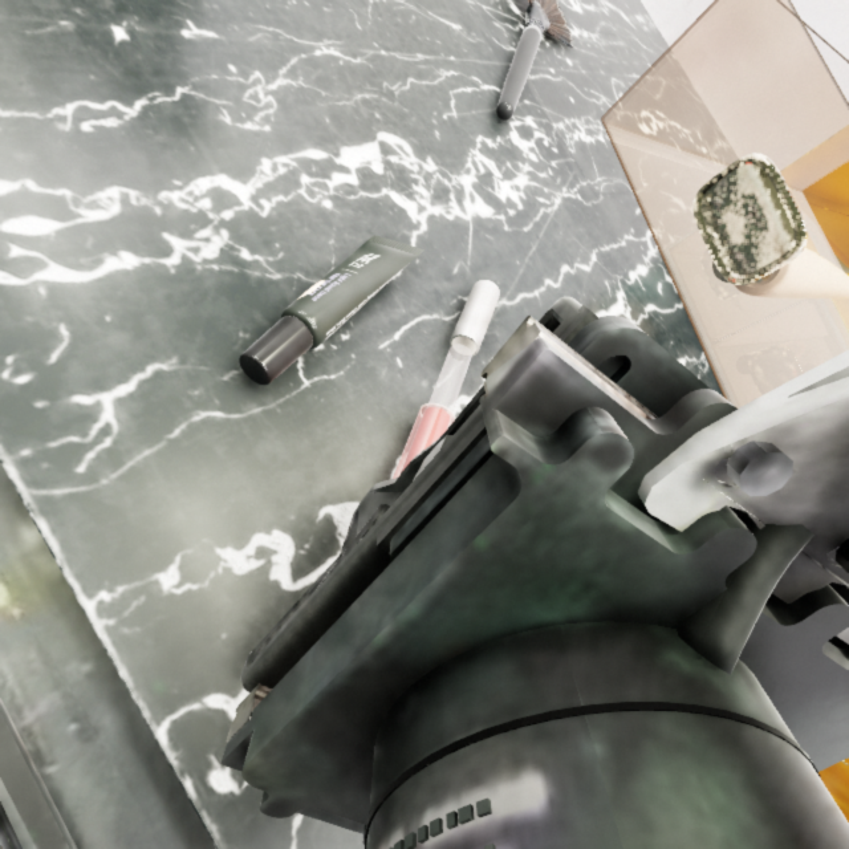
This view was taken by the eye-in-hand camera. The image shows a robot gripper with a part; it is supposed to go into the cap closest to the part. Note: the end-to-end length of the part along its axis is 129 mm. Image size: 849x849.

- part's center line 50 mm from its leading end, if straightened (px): (423,442)
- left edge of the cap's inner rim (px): (452,341)
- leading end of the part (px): (460,352)

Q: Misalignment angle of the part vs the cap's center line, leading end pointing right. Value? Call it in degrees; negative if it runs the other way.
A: -1.4
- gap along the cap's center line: 0.0067 m
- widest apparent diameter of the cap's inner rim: 26 px
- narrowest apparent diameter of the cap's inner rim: 17 px
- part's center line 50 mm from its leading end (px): (427,440)
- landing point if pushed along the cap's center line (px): (464,342)

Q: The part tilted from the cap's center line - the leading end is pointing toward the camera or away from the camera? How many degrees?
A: away, 2.6°

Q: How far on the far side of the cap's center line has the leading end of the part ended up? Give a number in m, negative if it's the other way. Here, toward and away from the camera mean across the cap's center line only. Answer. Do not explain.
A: -0.0025

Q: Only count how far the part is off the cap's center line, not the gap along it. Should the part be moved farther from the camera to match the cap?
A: Yes
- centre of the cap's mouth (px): (464,346)
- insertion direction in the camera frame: [0.33, -0.78, 0.53]
